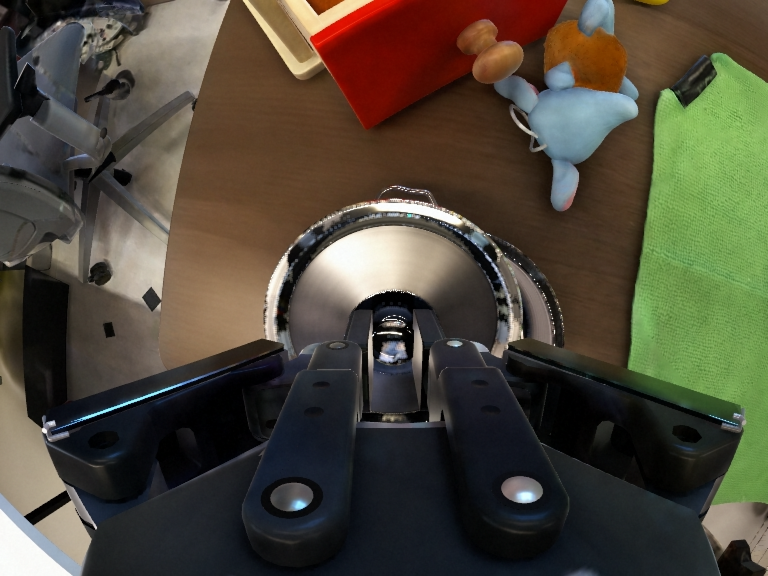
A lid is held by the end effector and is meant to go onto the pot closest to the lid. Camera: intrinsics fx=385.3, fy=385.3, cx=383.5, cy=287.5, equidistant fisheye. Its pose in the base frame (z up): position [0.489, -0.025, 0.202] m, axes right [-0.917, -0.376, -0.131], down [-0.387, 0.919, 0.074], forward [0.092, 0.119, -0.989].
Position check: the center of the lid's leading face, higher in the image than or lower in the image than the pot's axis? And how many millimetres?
Higher, 10.3 mm
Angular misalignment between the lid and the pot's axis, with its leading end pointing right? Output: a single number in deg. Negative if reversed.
-7
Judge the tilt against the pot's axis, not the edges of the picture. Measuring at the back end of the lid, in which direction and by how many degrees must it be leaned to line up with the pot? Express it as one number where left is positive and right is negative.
+7°
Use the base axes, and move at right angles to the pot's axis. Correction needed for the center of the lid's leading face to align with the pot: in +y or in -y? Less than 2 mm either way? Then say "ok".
ok
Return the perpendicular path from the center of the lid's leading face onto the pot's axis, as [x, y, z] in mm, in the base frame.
[-24.6, 1.1, 0.0]
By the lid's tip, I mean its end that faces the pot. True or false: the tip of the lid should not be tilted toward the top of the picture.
True
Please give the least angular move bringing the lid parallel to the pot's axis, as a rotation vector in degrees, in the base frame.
[13, 12, 0]
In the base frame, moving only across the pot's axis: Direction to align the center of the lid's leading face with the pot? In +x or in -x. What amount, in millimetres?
-x, 24.6 mm
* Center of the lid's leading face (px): (393, 330)
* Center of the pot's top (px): (450, 348)
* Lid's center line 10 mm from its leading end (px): (393, 342)
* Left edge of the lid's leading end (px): (284, 332)
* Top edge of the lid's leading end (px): (393, 218)
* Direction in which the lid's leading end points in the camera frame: [0.01, -0.35, 0.94]
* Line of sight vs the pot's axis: 13°
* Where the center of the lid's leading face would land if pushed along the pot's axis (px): (397, 323)
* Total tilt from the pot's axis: 18°
